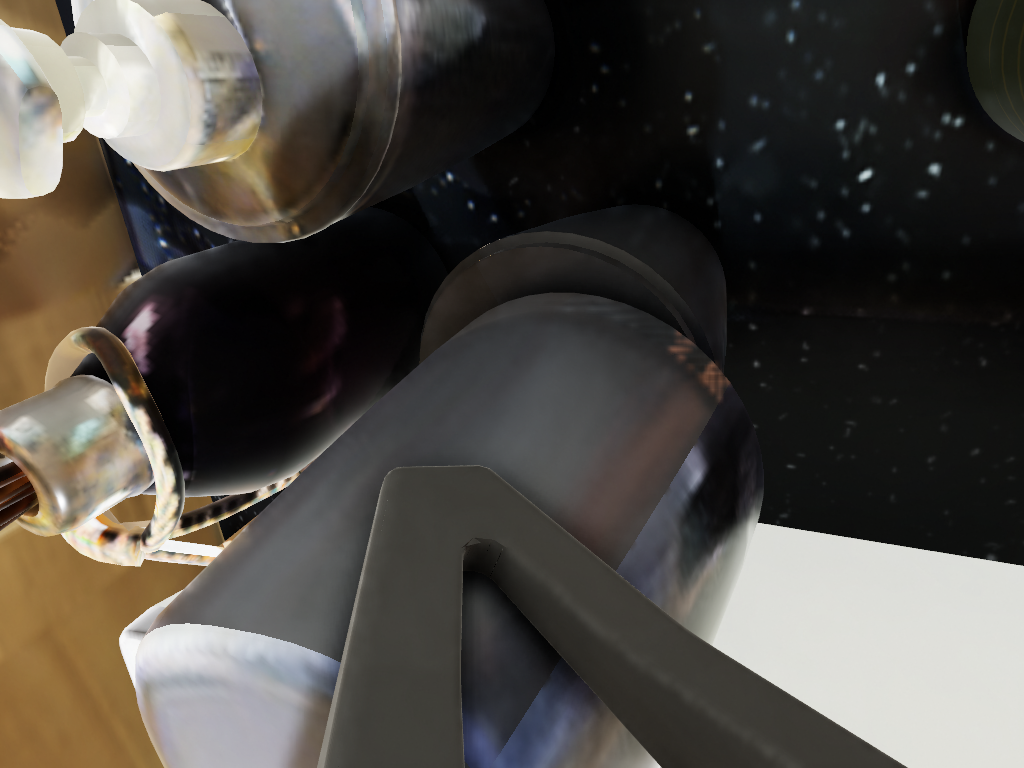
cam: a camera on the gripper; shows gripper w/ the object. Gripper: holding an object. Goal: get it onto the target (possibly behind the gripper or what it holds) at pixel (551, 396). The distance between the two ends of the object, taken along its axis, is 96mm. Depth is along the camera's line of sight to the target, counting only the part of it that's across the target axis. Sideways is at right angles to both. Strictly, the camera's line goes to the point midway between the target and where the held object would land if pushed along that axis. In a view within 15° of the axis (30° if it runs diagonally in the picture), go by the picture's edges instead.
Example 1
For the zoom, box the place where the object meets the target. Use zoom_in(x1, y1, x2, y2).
zoom_in(250, 120, 840, 710)
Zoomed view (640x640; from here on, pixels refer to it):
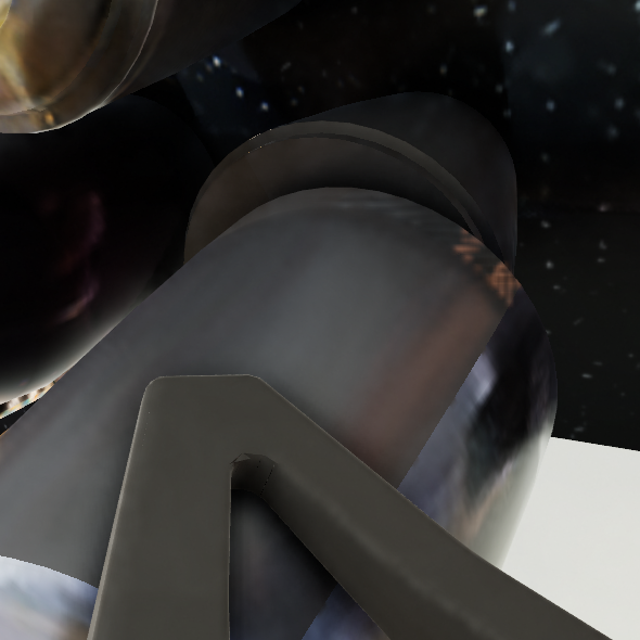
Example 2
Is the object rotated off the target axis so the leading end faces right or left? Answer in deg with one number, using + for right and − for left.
2
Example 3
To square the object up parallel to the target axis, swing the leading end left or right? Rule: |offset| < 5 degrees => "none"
none
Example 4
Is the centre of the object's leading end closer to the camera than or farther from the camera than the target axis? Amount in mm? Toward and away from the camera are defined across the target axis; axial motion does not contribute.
farther, 4.5 mm
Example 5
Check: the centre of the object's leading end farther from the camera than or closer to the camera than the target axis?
farther
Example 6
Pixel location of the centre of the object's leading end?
(355, 371)
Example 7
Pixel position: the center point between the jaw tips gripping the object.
(145, 552)
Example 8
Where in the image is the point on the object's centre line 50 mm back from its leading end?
(252, 517)
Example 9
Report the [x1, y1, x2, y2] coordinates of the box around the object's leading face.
[192, 187, 557, 526]
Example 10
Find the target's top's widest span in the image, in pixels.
329 px
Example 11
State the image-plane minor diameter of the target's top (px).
278 px
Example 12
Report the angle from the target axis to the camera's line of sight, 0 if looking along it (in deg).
33 degrees
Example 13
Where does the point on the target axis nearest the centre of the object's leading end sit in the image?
(310, 318)
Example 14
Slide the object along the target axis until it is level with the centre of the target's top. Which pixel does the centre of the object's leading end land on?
(369, 349)
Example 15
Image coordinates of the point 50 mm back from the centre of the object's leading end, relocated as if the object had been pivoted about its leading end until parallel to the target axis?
(262, 521)
